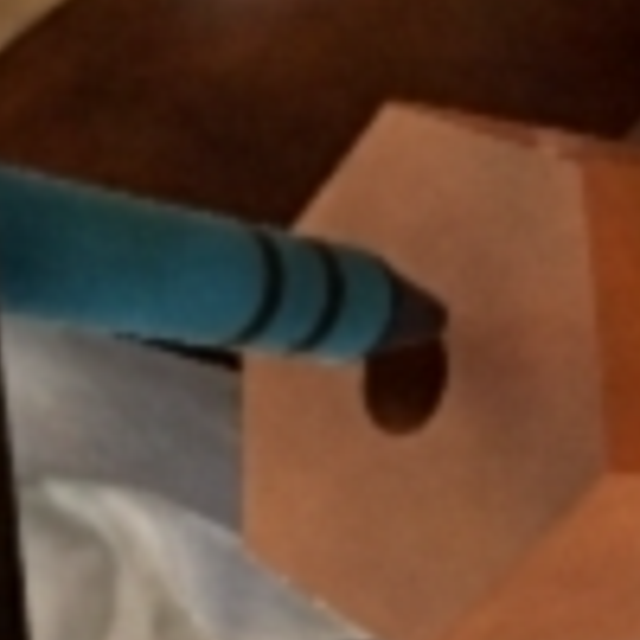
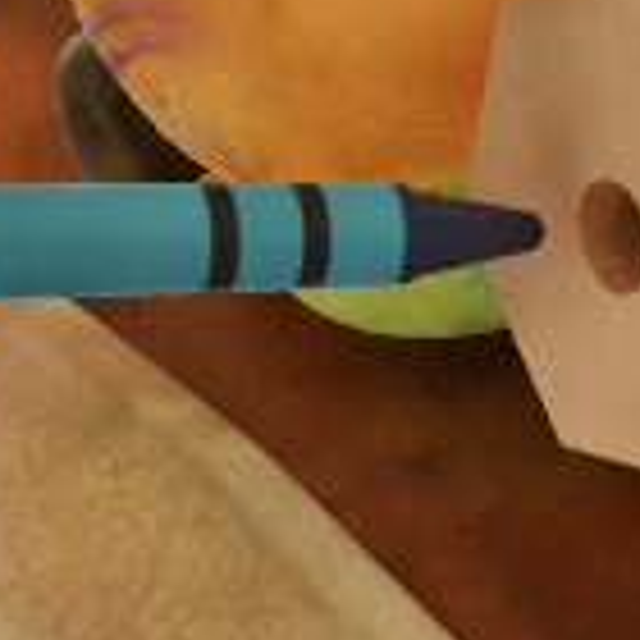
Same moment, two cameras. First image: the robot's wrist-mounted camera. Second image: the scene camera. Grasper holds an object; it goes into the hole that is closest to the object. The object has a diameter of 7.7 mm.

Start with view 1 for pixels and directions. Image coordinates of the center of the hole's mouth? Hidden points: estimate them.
(404, 375)

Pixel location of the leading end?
(435, 319)

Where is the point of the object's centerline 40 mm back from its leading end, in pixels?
(64, 253)

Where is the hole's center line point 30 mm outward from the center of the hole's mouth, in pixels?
(61, 340)

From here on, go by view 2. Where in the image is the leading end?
(541, 231)

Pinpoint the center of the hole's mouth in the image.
(614, 237)

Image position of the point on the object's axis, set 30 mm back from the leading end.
(145, 238)

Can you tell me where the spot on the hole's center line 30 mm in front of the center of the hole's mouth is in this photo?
(255, 334)

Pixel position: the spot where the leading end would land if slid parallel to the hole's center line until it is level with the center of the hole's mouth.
(564, 225)

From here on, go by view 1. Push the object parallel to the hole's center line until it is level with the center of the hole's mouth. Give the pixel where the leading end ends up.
(457, 321)

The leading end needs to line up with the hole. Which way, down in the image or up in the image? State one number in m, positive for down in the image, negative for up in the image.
0.0042

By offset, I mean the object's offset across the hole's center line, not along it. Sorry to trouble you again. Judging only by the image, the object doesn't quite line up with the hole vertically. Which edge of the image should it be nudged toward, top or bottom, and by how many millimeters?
Bottom, 4.2 mm

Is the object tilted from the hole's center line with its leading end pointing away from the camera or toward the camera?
away

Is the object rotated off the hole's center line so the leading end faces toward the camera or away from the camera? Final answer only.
away

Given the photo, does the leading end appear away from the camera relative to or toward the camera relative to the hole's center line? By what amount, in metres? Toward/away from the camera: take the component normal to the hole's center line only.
toward, 0.0046 m

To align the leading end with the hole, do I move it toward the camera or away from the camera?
away
